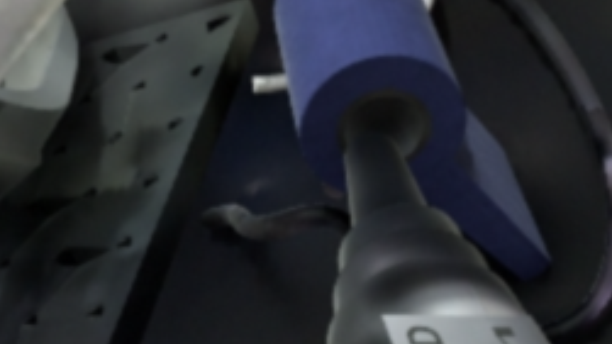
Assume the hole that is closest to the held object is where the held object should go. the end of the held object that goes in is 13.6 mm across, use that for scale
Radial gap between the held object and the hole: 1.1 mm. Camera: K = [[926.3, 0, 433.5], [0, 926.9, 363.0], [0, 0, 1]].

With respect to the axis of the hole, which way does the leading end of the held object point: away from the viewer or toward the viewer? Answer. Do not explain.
away

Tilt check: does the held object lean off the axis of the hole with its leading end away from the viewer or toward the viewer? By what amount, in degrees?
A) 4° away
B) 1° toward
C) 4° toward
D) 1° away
A

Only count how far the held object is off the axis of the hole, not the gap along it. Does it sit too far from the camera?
No.

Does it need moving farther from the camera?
Yes.
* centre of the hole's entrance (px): (384, 131)
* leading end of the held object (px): (371, 155)
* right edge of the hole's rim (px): (422, 120)
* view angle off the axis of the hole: 36°
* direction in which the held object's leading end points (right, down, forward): [-0.21, -0.70, 0.69]
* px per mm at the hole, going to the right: 5.1
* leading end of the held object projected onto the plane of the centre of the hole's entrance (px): (358, 106)
